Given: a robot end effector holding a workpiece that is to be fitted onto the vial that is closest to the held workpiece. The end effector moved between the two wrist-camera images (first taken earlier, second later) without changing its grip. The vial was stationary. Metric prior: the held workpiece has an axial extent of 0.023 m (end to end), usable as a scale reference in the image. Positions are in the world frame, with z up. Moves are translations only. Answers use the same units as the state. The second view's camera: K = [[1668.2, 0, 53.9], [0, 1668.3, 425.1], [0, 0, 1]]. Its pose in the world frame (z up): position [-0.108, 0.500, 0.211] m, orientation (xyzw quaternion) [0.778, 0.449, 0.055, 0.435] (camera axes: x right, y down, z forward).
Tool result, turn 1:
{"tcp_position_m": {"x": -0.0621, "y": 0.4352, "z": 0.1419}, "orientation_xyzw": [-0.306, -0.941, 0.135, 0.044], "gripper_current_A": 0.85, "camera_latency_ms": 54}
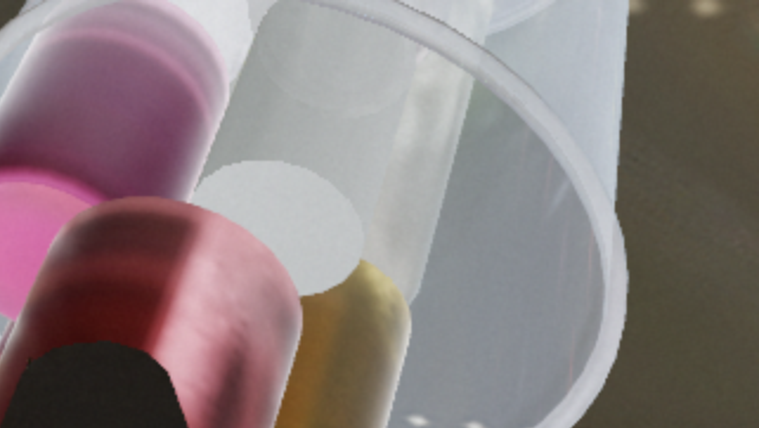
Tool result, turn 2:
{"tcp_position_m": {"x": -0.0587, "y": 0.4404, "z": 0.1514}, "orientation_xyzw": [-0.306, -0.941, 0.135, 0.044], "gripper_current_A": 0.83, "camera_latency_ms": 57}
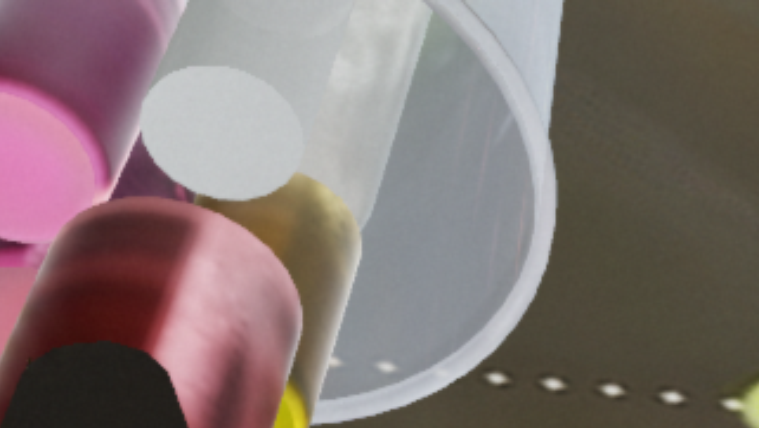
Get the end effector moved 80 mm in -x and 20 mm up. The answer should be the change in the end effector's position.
{"x": -0.0800, "y": 0.0000, "z": 0.0200}
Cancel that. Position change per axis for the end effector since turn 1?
{"x": 0.0034, "y": 0.0052, "z": 0.0095}
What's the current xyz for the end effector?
{"x": -0.0587, "y": 0.4404, "z": 0.1514}
